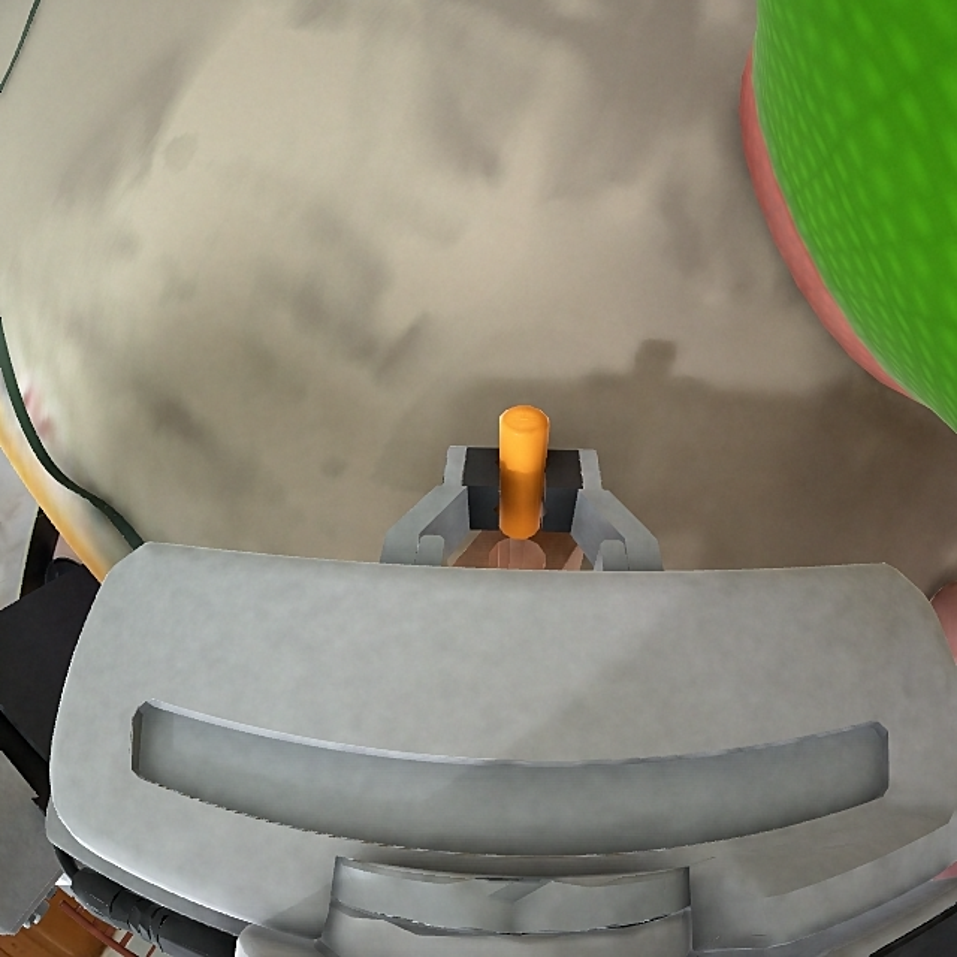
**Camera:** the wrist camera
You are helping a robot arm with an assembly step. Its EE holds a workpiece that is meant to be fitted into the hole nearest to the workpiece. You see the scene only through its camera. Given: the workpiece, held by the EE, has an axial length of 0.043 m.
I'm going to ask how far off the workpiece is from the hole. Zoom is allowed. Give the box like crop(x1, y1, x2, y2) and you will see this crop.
crop(400, 410, 630, 640)
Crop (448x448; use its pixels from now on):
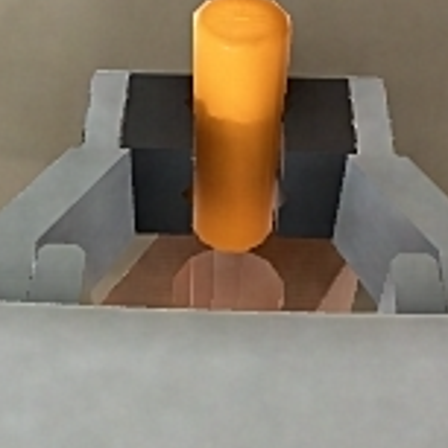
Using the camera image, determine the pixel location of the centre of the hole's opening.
[228, 291]
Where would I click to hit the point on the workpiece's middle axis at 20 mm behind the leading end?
[236, 140]
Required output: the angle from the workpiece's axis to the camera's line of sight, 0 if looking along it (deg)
39
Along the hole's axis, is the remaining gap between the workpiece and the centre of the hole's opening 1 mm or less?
no
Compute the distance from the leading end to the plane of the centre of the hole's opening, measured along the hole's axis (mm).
6
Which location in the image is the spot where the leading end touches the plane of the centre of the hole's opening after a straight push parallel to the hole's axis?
[230, 249]
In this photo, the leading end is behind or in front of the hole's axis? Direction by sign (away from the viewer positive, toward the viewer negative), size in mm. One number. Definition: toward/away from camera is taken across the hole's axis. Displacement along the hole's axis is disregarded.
+9
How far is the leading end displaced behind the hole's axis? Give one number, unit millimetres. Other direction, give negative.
+9
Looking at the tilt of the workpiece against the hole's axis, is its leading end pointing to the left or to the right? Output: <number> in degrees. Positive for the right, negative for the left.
0
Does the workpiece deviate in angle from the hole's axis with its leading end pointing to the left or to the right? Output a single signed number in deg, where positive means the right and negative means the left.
0
